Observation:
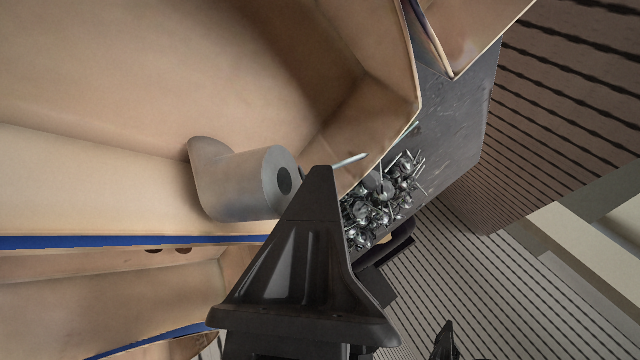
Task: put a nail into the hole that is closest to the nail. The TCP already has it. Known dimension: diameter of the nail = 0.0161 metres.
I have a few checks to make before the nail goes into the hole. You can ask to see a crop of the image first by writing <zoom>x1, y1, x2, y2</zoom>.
<zoom>220, 90, 400, 270</zoom>
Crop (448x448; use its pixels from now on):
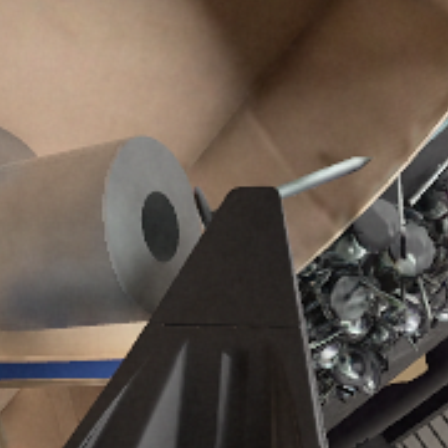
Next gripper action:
Tilt the nail's tail end 12° toward the bottom of the picture and 18° toward the viewer, pivoting on its leading end. Move the nail 4 mm away from the viewer. Then slide it straight in.
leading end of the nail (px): (202, 221)
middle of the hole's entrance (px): (161, 226)
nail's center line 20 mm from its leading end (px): (286, 189)
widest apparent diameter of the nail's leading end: 71 px
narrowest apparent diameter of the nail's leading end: 9 px
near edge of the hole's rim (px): (142, 229)
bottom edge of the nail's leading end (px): (215, 255)
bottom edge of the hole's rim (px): (166, 262)
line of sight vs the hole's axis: 61°
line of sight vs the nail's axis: 83°
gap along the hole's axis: 13 mm
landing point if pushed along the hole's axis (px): (153, 228)
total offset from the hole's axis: 4 mm
